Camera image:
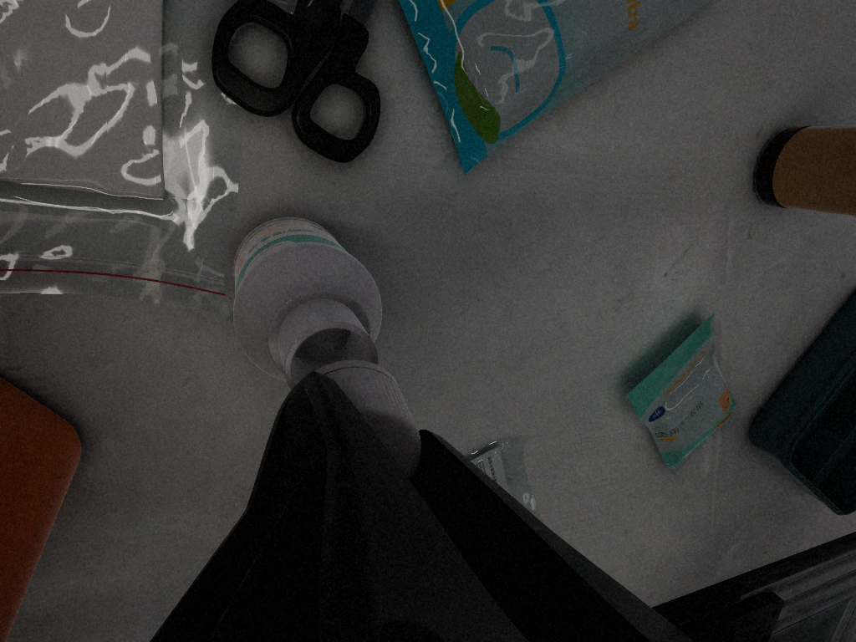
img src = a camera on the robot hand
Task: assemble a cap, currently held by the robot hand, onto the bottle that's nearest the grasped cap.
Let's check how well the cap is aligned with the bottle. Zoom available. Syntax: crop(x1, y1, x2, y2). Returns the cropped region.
crop(200, 340, 430, 570)
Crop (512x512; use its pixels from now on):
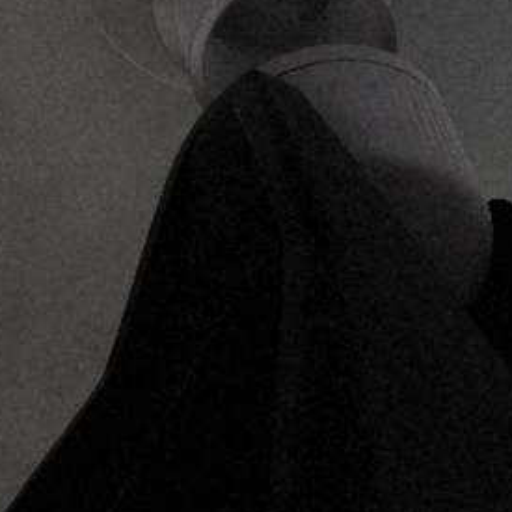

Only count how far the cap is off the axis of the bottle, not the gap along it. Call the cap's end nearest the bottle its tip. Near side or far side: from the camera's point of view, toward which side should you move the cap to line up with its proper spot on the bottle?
Near side

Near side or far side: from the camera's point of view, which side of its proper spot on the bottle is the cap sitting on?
Far side

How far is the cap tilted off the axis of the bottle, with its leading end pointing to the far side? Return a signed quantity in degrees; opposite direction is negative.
-5

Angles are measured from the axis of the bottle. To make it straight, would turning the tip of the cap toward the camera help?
No

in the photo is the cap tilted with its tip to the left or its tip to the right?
right

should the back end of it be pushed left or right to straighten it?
right
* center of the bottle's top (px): [296, 57]
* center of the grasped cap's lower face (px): [326, 152]
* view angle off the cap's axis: 37°
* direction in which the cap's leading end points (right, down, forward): [-0.31, -0.43, 0.85]
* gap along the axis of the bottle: 2.7 mm
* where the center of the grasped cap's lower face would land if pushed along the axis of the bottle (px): [321, 140]
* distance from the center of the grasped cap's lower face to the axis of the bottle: 11.1 mm
